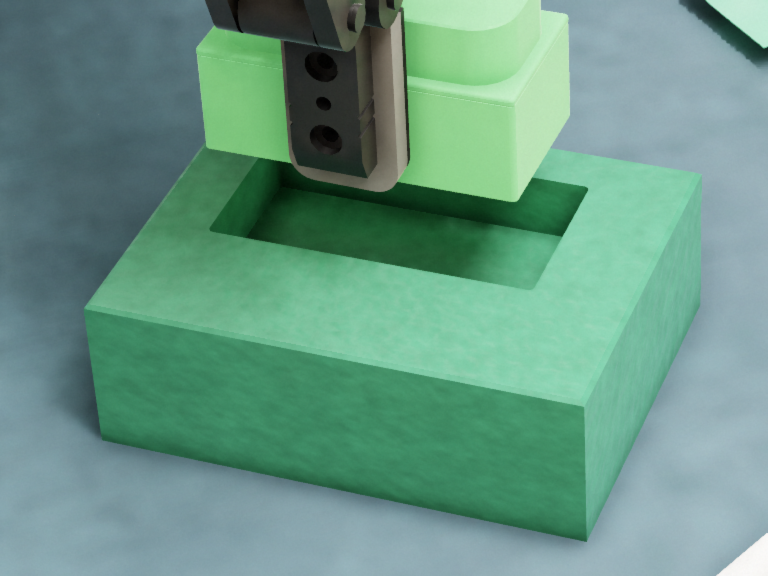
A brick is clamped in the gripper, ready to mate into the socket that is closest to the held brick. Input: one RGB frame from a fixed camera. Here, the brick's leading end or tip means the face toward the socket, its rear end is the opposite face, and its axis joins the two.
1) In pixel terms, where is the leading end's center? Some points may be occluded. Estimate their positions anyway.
(388, 130)

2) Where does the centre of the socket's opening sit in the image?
(399, 209)

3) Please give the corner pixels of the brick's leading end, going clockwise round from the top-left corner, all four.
(269, 63), (571, 113), (516, 203), (204, 148)

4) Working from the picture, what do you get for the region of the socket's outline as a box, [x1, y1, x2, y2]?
[207, 133, 589, 290]

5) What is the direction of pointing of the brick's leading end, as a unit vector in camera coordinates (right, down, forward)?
[0.05, 0.81, 0.59]

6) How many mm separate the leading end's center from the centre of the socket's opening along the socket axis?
16.9 mm

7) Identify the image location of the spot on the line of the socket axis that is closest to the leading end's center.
(395, 137)

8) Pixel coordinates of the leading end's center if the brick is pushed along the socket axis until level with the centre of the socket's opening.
(393, 201)

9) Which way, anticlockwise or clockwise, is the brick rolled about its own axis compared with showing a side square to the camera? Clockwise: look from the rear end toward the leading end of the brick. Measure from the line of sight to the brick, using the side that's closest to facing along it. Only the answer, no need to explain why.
clockwise

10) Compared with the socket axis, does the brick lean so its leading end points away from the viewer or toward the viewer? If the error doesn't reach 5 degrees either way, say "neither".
neither

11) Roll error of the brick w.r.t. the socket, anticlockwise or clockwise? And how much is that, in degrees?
clockwise, 1 degree

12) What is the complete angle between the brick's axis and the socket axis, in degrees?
1 degree

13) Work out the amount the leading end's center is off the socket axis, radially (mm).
2.8 mm
